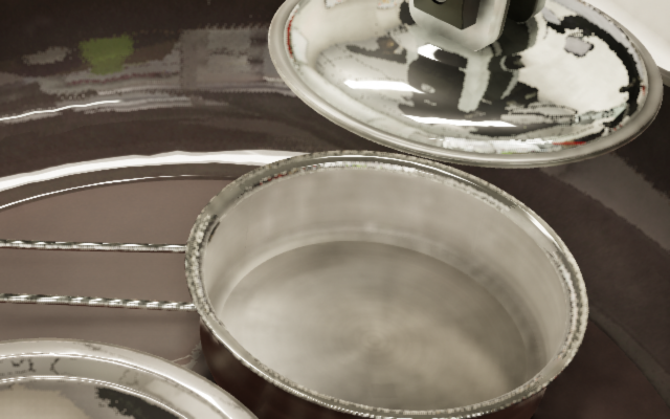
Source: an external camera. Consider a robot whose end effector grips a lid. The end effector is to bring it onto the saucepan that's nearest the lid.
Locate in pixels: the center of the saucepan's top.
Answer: [388, 268]

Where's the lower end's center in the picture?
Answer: [464, 60]

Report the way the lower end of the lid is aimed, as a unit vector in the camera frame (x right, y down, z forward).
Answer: [-0.10, 0.80, 0.59]

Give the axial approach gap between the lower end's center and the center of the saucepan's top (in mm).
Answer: 43.7 mm

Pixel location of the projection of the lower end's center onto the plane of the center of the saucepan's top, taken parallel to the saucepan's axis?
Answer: [433, 203]

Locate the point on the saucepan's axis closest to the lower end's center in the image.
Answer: [417, 119]

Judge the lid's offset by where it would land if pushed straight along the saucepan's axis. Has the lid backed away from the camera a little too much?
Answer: Yes

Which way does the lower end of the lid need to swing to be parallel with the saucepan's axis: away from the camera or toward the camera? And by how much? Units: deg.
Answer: away, 1 degree

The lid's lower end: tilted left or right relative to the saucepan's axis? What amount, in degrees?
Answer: right, 2 degrees

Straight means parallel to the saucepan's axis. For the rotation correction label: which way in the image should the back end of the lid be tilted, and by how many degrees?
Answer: Right, 2°
